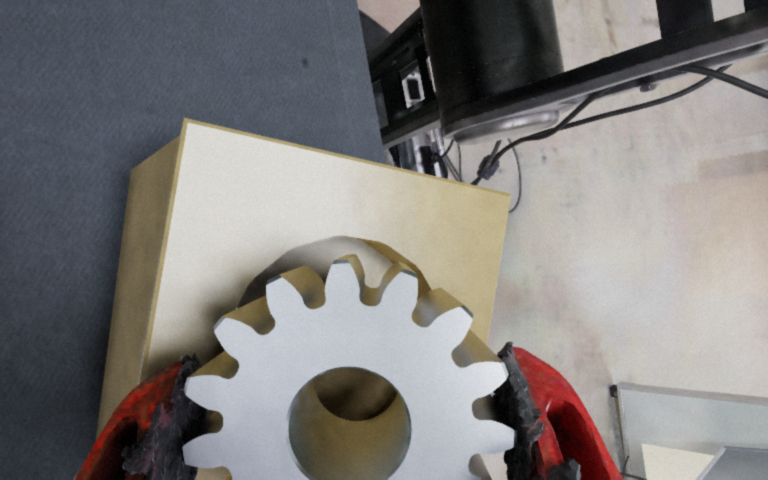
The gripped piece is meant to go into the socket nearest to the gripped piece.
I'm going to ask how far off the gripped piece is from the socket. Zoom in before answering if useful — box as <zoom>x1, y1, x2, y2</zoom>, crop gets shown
<zoom>140, 50, 570, 480</zoom>
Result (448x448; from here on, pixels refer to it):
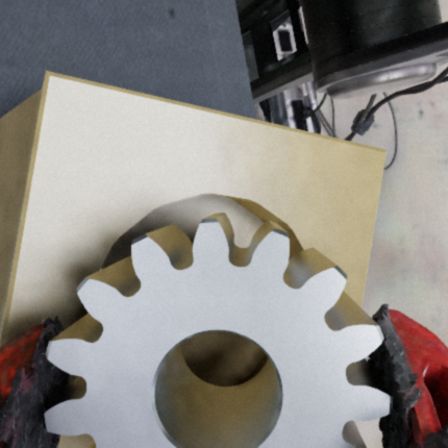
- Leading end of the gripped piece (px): (225, 340)
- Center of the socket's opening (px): (211, 314)
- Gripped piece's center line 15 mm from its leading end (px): (221, 368)
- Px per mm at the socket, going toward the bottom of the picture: 5.4
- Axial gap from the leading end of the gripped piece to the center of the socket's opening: 9 mm
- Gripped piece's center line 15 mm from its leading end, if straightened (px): (262, 371)
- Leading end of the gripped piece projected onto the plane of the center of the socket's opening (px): (209, 326)

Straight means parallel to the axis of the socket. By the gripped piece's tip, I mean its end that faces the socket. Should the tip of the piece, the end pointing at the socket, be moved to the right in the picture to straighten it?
No

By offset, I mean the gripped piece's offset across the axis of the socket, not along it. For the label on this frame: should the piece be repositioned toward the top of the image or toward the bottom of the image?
Top

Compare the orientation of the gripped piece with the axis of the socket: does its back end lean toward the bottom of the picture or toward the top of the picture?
Up

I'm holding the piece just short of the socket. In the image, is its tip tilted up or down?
Down
